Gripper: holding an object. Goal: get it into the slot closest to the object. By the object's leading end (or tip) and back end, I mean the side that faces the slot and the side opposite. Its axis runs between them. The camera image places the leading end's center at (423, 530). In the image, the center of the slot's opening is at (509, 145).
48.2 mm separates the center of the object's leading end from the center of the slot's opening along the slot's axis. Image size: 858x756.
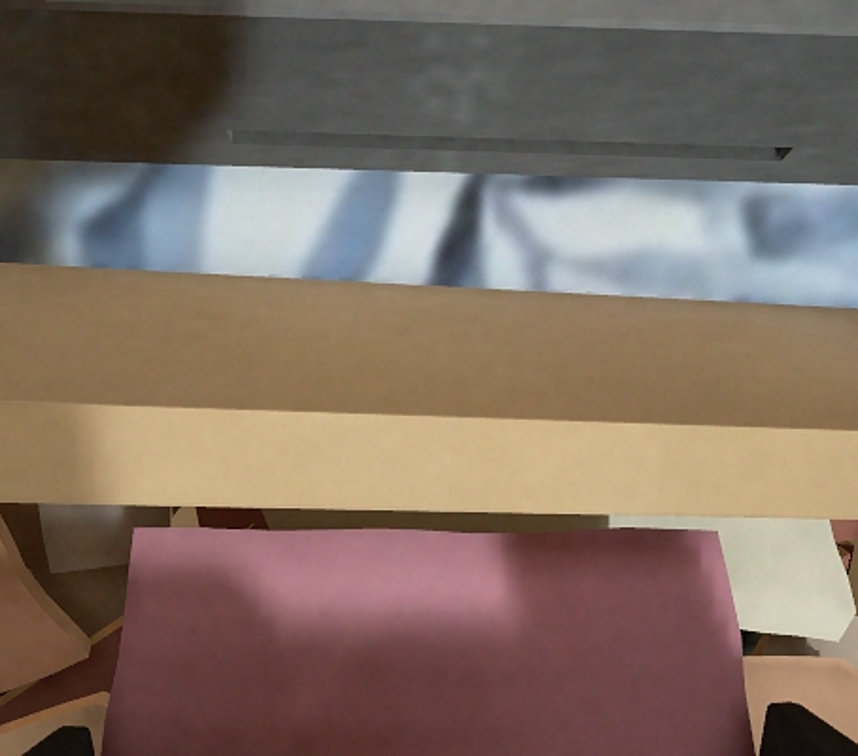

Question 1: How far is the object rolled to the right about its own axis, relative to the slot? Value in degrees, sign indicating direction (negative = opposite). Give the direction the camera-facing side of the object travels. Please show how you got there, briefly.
Across its leading end, its midline runs from (137, 531) to (714, 529)
Matched to the slot, that would run from (134, 527) to (710, 533)
So it's rolled about 3° to the left
Answer: -3
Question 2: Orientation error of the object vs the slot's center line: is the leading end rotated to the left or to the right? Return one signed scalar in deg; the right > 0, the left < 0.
-2
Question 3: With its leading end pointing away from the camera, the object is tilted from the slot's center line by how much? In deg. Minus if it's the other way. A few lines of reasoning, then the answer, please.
If it were straight, the object would be seen about 86° from end-on
It's seen about 73° from end-on
Its back end leans 86 - 73 = 13° nearer to the camera, so its leading end points further from the camera
Answer: 13
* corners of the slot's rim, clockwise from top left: (226, 129), (793, 147), (781, 161), (231, 143)
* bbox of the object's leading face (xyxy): [134, 525, 717, 536]
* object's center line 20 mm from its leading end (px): (424, 706)
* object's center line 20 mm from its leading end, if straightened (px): (419, 707)
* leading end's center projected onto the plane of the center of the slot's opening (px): (431, 151)
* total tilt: 14°
